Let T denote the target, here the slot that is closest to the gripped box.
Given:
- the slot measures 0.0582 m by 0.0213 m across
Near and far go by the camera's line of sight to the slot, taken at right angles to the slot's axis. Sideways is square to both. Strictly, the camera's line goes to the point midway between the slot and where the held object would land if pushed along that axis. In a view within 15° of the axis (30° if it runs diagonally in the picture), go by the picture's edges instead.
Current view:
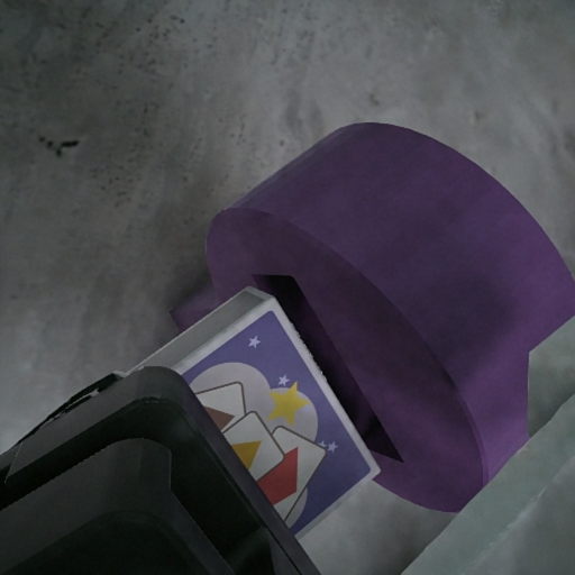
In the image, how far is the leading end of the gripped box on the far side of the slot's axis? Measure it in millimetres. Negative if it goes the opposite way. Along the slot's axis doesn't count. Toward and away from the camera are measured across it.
-0.2
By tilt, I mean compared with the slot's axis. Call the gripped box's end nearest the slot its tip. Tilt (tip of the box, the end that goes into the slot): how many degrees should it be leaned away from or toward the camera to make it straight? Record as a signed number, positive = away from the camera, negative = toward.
9°
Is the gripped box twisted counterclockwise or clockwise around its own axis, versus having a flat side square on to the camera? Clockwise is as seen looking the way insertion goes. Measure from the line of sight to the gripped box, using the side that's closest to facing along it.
clockwise
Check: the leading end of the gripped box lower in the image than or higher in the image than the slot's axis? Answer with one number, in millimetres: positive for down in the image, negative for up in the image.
-0.1
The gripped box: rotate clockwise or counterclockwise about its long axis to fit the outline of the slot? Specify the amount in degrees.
1° counterclockwise
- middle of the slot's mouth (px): (327, 368)
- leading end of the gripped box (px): (317, 377)
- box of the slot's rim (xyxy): [250, 274, 405, 463]
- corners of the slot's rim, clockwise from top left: (250, 274), (292, 275), (405, 463), (356, 444)
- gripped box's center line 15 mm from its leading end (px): (269, 414)
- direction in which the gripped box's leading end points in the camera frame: [0.79, -0.57, 0.23]
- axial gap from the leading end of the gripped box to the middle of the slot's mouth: 3.8 mm
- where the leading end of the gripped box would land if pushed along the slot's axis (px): (327, 368)
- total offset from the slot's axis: 0.3 mm
